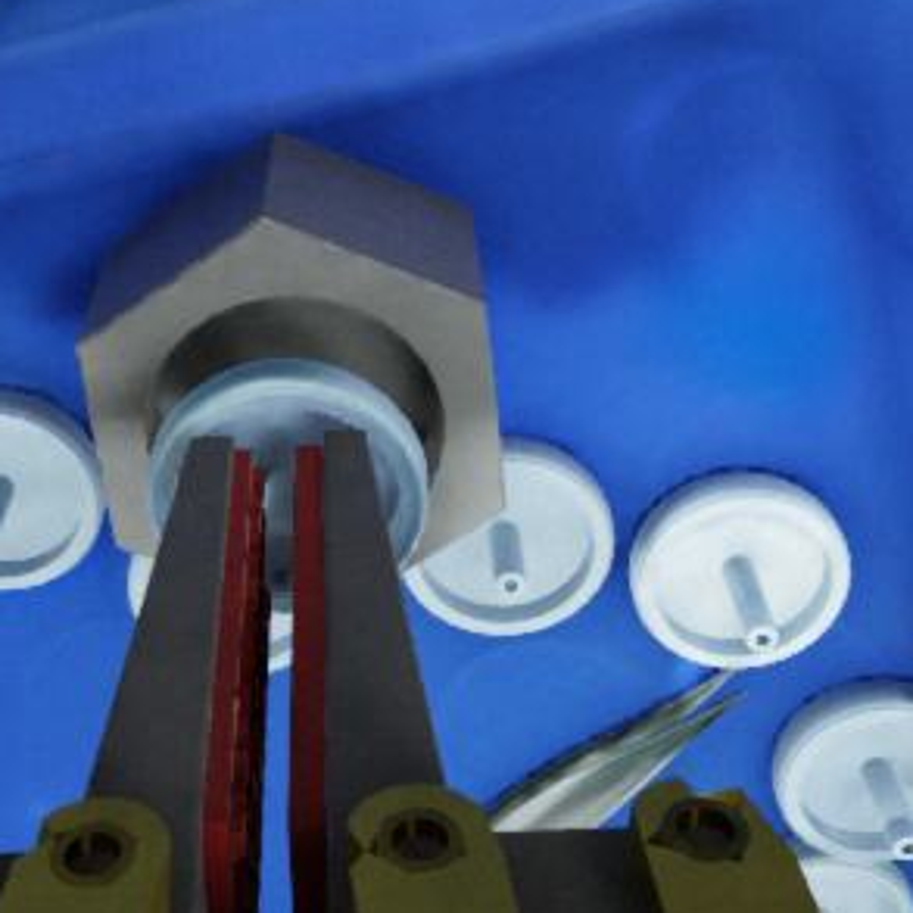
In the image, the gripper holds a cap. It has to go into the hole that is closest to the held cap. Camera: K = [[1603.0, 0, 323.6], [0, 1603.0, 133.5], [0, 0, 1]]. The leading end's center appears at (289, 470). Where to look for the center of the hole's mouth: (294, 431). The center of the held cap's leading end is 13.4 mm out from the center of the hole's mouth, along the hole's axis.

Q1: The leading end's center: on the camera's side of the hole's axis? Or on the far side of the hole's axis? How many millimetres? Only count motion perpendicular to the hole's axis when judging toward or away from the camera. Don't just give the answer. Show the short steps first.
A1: Leading end at (289, 470), hole at (294, 431)
Gap along the axis ≈ 13.4 mm
Pushed straight in, it lands at (293, 411)
Its miss has a component of 20.1 px towards the camera
Scale that way ≈ 7.01 px/mm
Offset = 20.1 / 7.01 = 2.9 mm
Answer: 2.9 mm to the camera's side

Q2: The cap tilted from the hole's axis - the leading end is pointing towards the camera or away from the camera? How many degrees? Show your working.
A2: If it were straight, the cap would be seen about 33° from end-on
It's seen about 35° from end-on
Its rear end leans 35 - 33 = 2° away from the camera, so its leading end points towards the camera
Answer: 2° towards

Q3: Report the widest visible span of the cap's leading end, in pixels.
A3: 263

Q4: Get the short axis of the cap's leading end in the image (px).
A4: 218

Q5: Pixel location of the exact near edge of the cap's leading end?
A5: (298, 357)

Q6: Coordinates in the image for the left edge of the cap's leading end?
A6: (157, 460)

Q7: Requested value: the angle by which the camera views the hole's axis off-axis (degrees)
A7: 31

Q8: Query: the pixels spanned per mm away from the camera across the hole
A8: 7.0

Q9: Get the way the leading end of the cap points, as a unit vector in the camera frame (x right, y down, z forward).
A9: [0.03, -0.40, 0.92]

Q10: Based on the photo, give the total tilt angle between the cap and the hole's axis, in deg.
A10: 3
